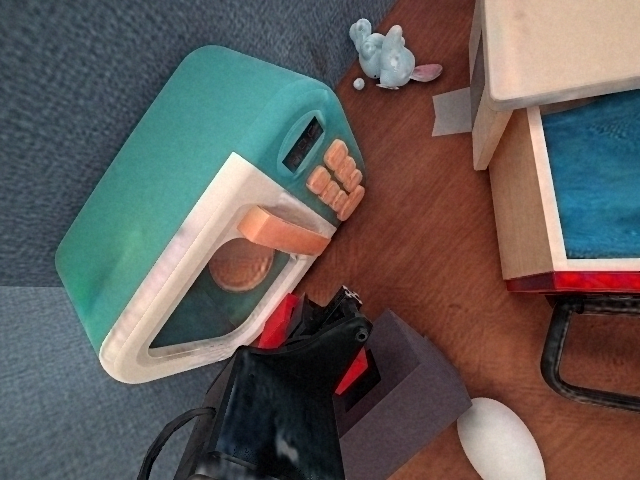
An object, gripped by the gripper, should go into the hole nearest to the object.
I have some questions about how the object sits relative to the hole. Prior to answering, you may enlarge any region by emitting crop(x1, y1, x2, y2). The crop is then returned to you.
crop(200, 270, 380, 450)
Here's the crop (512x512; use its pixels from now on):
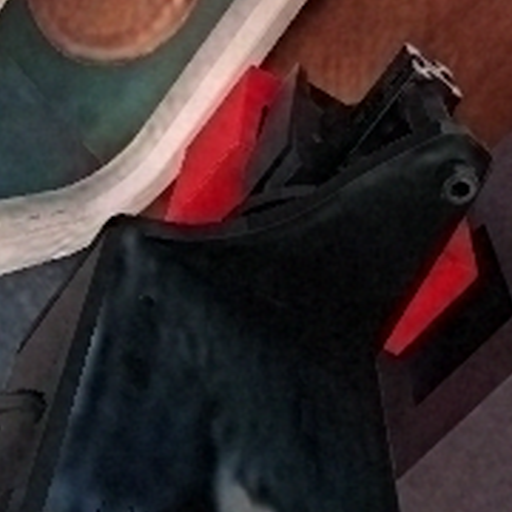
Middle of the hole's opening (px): (452, 308)
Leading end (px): (430, 265)
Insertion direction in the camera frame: [0.75, 0.64, 0.17]
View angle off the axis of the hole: 57 deg
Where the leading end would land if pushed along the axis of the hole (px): (448, 279)
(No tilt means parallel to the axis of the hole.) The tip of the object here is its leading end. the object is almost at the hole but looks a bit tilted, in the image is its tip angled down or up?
its tip is angled up.
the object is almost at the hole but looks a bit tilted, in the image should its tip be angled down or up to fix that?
its tip should be angled down.
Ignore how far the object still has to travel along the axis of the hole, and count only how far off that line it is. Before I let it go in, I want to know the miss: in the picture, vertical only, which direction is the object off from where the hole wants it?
Up
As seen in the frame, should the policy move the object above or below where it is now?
Below
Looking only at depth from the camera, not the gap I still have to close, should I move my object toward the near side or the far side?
Toward the near side.
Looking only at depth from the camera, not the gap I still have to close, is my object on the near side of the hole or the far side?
It's on the far side.
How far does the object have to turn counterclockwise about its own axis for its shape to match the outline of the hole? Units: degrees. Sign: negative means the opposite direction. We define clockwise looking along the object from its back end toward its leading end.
+8
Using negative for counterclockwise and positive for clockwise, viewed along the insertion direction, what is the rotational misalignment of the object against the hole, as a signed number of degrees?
+8°
